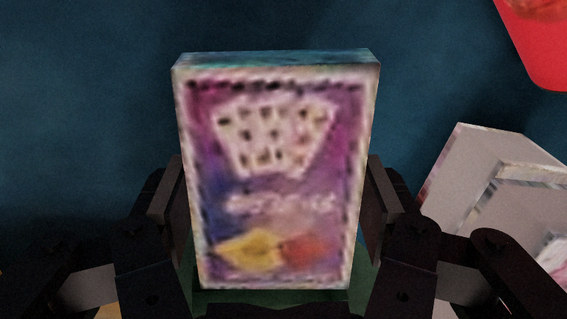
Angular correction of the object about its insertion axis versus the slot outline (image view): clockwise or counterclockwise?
counterclockwise
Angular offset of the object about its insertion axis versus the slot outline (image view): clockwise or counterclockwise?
clockwise
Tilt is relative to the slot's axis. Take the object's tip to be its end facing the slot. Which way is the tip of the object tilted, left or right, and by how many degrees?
Right, 7.3 degrees
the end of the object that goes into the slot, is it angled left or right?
right
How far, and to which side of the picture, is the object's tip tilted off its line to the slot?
7.3° to the right
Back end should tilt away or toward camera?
toward
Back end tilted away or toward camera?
away
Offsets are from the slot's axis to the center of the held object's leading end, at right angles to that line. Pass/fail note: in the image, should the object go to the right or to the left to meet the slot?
To the left
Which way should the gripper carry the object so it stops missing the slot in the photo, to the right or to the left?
It should carry it to the left.
